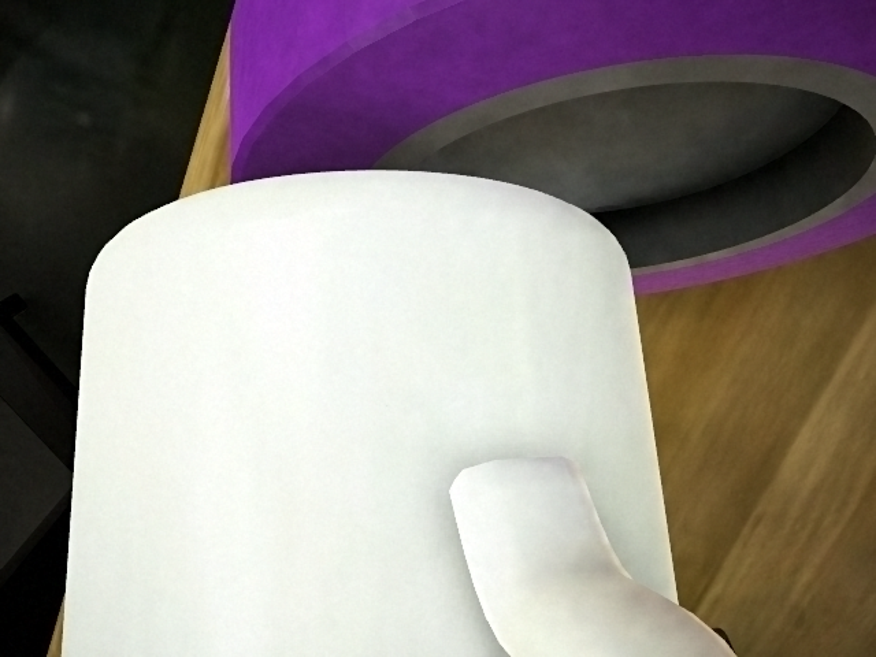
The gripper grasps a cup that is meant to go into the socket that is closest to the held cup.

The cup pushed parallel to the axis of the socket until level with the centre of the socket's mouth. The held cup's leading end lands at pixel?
(366, 197)

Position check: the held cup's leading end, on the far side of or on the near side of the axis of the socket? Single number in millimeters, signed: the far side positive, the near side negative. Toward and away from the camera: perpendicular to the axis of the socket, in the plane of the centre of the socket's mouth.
-13.1

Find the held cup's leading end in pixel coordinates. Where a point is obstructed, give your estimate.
(369, 254)

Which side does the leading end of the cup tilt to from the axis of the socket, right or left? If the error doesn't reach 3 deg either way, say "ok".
ok

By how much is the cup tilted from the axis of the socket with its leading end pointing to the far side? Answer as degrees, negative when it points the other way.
-1

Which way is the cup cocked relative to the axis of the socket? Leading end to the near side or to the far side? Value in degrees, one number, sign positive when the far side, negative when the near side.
-1

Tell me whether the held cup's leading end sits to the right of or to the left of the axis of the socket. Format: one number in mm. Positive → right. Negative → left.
-35.3

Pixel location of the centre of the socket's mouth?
(619, 206)

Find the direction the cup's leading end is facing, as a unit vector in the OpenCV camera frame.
[-0.06, -0.98, 0.21]
